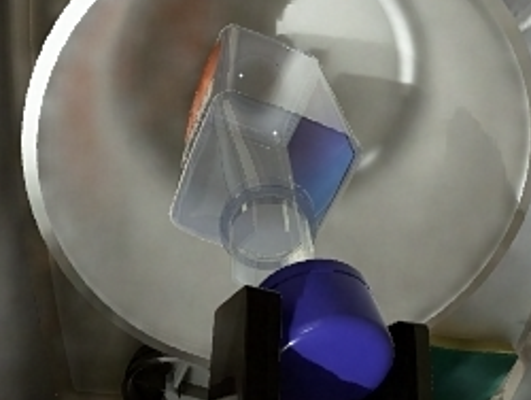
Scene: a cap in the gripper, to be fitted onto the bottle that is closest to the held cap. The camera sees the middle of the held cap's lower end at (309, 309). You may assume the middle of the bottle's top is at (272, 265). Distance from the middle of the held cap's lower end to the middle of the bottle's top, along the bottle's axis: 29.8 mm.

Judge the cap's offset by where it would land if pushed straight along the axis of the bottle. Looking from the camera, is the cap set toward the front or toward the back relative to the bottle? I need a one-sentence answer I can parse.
It is set toward the front.
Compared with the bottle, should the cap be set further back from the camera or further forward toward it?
Further back
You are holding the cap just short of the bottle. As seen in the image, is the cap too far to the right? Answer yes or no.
Yes
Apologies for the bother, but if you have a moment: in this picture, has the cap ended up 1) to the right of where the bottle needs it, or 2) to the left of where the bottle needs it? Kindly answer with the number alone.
1
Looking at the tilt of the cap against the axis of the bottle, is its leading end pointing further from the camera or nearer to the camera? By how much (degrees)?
nearer, 3°
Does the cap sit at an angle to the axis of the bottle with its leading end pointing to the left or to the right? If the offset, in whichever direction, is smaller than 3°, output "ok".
left
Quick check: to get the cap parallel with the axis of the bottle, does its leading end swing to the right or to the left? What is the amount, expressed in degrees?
right, 6°
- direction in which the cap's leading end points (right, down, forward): [-0.20, -0.49, 0.85]
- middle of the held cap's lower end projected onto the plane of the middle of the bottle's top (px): (297, 243)
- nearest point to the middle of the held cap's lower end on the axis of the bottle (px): (278, 333)
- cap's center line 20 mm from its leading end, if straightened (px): (319, 367)
